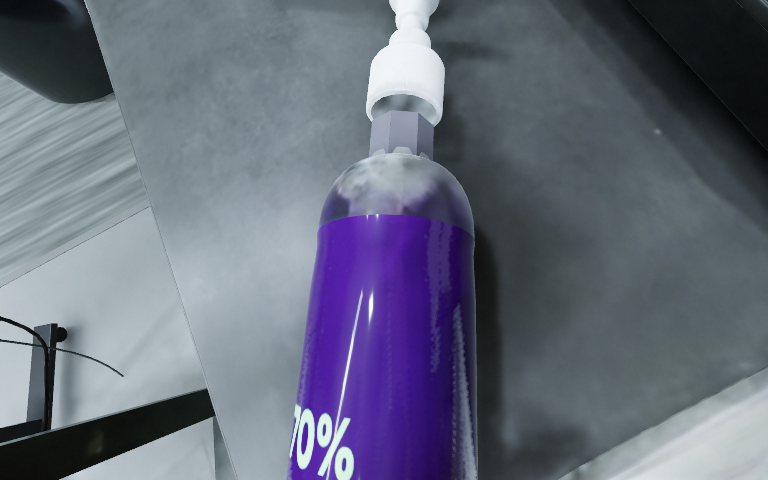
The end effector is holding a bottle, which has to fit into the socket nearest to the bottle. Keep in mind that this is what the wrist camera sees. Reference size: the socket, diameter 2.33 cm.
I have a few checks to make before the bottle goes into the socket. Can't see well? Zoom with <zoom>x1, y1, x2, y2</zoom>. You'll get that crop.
<zoom>220, 0, 610, 390</zoom>
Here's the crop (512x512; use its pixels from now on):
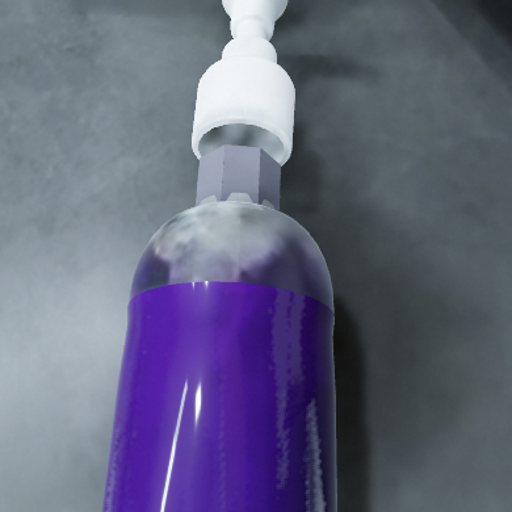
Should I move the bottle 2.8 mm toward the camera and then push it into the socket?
Not yet. That move goes the wrong way. Swing the bottle's back end 4° away from the camera, pivoting on its leading end. Shift the bottle 2.8 mm away from the camera. Then slide it straight in.
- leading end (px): (238, 171)
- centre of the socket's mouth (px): (241, 150)
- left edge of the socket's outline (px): (197, 147)
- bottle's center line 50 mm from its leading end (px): (228, 360)
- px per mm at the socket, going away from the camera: 2.1
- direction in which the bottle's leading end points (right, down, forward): [0.06, -0.95, 0.30]
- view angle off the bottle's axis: 55°
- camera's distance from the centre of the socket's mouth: 13.2 cm
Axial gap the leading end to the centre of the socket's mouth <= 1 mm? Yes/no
no
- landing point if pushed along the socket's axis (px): (241, 144)
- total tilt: 4°
